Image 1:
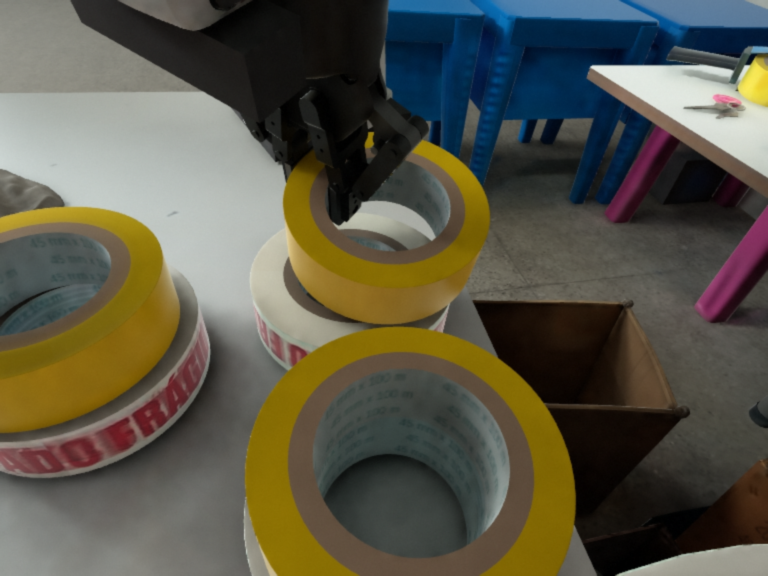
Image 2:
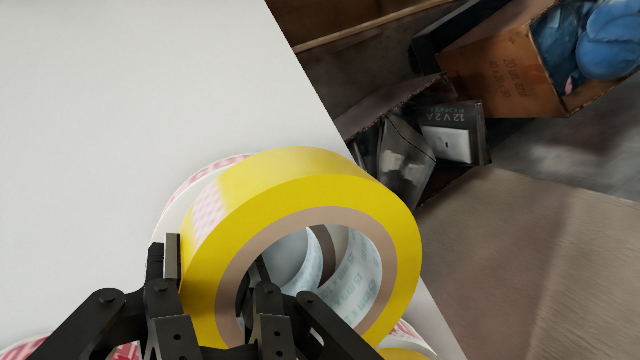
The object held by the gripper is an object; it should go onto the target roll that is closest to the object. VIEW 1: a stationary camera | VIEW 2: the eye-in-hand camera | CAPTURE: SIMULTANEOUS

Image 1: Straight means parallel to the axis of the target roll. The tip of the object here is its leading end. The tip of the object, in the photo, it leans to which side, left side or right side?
left
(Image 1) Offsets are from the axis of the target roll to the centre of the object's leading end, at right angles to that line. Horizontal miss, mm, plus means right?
19 mm
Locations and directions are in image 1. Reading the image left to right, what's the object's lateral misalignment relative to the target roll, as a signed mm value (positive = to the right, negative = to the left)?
+19 mm
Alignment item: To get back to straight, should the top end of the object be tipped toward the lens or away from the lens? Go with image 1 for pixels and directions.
The top end should be tipped 13° away from the lens.
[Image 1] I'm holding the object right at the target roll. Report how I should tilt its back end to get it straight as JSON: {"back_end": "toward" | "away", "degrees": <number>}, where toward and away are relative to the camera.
{"back_end": "away", "degrees": 13}
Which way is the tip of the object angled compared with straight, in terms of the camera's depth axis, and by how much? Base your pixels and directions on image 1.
Away from the camera, 13°
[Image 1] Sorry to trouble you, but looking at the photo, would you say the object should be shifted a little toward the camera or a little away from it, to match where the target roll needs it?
toward
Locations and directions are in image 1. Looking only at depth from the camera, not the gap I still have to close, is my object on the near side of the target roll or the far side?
It's on the far side.
